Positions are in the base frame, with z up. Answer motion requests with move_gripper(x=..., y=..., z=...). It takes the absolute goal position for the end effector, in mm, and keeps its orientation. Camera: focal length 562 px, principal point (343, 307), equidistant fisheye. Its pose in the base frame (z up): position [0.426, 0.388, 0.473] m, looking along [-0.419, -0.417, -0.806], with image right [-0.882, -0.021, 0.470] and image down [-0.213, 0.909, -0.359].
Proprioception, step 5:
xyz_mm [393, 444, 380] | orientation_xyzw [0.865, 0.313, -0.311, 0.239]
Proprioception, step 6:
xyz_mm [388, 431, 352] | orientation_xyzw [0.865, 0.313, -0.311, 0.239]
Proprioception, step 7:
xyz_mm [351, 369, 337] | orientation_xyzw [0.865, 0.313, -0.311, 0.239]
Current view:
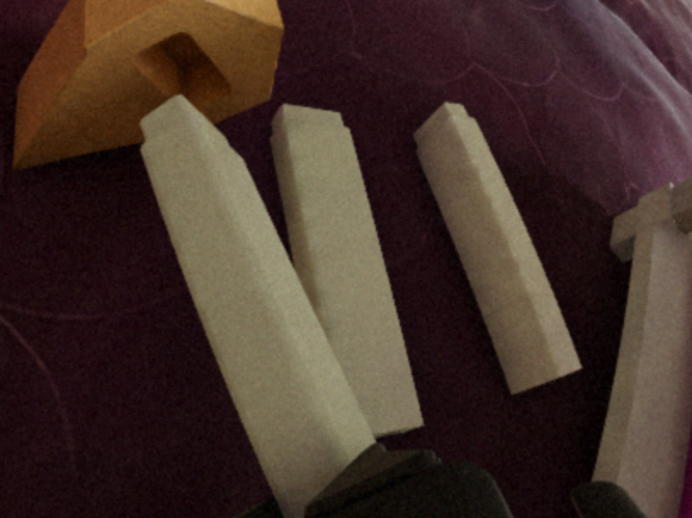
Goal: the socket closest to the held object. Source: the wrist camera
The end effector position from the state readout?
[351, 369, 337]

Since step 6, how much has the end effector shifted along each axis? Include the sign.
[-37, -62, -15]

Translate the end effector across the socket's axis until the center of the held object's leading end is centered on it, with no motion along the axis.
move_gripper(x=349, y=368, z=338)
